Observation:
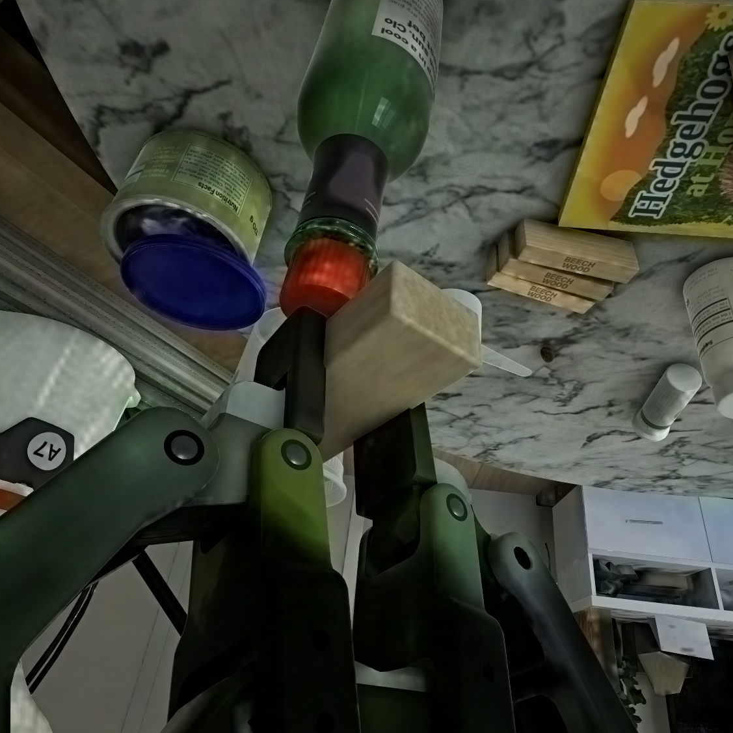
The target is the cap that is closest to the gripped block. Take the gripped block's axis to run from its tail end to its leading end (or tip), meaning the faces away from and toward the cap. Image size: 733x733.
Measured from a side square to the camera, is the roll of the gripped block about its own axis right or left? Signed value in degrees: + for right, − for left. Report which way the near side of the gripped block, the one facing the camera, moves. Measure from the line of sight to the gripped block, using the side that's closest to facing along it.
+31

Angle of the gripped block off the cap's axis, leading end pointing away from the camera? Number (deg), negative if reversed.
+6

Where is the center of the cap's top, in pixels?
(320, 311)

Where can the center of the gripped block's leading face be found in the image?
(339, 364)

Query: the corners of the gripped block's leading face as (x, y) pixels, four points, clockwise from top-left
(229, 405), (394, 255), (480, 312), (303, 435)

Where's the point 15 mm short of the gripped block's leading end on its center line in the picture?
(333, 414)

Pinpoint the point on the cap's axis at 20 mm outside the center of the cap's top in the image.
(306, 374)

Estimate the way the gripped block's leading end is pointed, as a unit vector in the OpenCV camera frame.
[0.03, -0.78, 0.63]

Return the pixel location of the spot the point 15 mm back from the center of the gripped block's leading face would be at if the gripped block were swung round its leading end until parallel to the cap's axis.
(330, 417)

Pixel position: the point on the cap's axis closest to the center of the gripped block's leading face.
(309, 360)

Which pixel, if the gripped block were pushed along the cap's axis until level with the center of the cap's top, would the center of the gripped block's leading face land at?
(348, 315)
